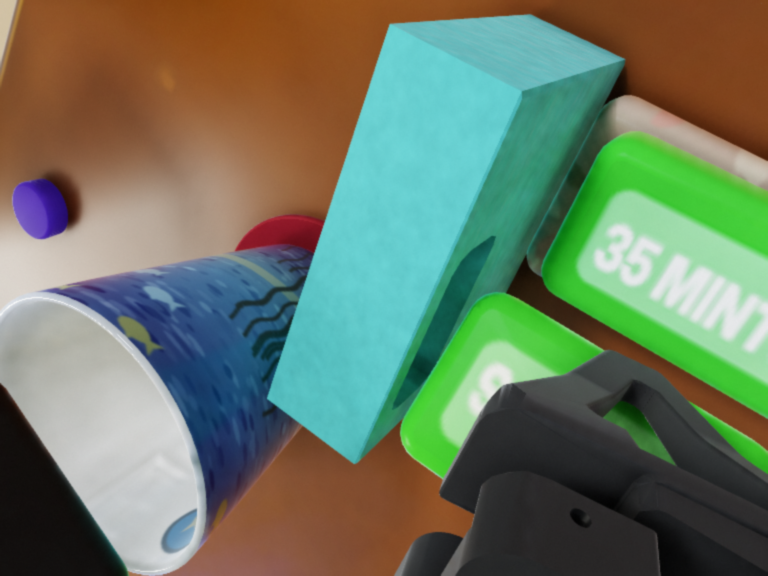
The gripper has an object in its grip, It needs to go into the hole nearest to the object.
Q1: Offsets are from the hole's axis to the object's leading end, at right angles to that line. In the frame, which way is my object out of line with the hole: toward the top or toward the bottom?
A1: bottom
